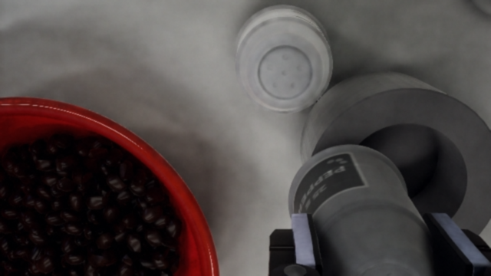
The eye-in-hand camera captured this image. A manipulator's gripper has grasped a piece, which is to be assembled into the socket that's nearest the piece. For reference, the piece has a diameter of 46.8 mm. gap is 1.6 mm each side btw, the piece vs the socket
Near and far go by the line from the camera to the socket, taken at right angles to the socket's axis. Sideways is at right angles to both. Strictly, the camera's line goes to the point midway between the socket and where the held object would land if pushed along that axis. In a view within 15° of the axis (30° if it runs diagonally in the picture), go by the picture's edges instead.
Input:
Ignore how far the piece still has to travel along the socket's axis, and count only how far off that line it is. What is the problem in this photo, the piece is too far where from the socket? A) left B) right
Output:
A
